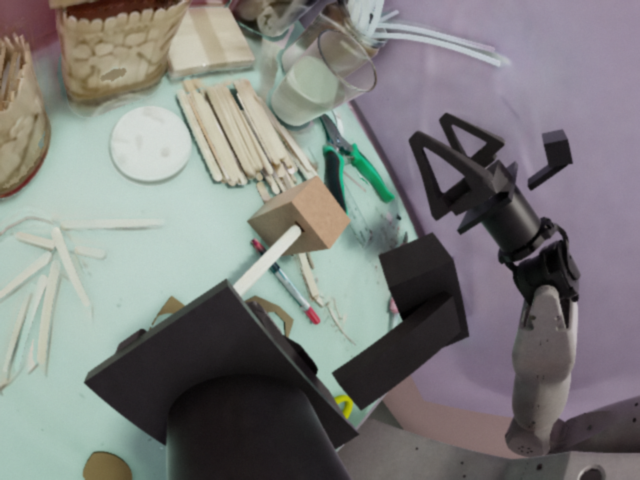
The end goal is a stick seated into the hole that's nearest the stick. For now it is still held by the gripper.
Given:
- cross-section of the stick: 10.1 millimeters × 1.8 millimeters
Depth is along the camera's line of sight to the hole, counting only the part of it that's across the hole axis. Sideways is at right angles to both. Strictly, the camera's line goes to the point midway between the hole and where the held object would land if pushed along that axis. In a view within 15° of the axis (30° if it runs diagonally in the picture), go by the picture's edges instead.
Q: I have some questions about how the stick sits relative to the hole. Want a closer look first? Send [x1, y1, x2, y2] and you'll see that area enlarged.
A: [240, 190, 340, 290]
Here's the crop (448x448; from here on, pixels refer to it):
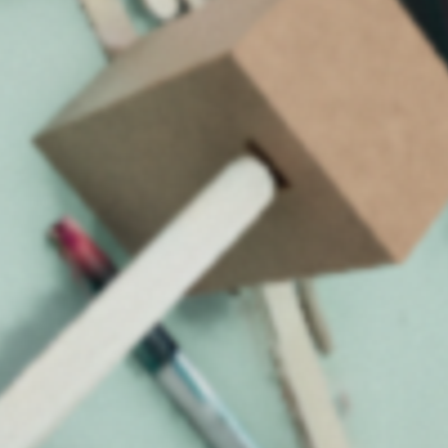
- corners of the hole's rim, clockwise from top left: (242, 142), (253, 139), (292, 186), (281, 189)
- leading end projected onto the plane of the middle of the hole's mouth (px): (266, 165)

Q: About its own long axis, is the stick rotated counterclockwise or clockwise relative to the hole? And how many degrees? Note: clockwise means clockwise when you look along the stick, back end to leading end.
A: Unclear from this view: somewhere between 19 degrees clockwise and 19 degrees counterclockwise. A closer look or another angle would help.
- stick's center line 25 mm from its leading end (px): (184, 250)
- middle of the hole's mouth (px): (267, 164)

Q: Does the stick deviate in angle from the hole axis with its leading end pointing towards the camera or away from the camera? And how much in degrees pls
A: 6 degrees away

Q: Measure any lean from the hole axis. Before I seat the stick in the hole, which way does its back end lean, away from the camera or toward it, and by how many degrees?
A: Toward the camera, by 6 degrees.
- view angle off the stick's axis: 53 degrees

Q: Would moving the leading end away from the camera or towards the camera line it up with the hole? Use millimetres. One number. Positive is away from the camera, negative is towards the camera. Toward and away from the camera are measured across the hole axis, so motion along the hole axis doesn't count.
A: -0.3
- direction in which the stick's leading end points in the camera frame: [0.52, -0.60, 0.61]
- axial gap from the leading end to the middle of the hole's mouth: 1.1 mm
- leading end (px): (263, 169)
